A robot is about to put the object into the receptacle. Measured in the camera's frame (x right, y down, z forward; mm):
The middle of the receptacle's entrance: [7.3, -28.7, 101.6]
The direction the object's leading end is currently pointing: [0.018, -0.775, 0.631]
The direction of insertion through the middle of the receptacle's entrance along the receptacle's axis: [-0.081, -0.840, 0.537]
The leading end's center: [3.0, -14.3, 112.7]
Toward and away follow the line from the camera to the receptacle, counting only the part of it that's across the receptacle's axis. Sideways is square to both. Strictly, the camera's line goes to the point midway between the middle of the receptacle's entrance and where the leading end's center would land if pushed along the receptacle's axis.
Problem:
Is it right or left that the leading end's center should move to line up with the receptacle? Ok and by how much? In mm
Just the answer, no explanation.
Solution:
right, 7.2 mm
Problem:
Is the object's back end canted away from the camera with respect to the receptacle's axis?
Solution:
no
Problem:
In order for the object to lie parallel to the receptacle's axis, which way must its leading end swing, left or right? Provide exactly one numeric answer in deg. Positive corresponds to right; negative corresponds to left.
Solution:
-5
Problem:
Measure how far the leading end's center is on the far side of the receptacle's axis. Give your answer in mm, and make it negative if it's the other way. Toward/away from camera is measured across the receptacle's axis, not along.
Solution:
16.3
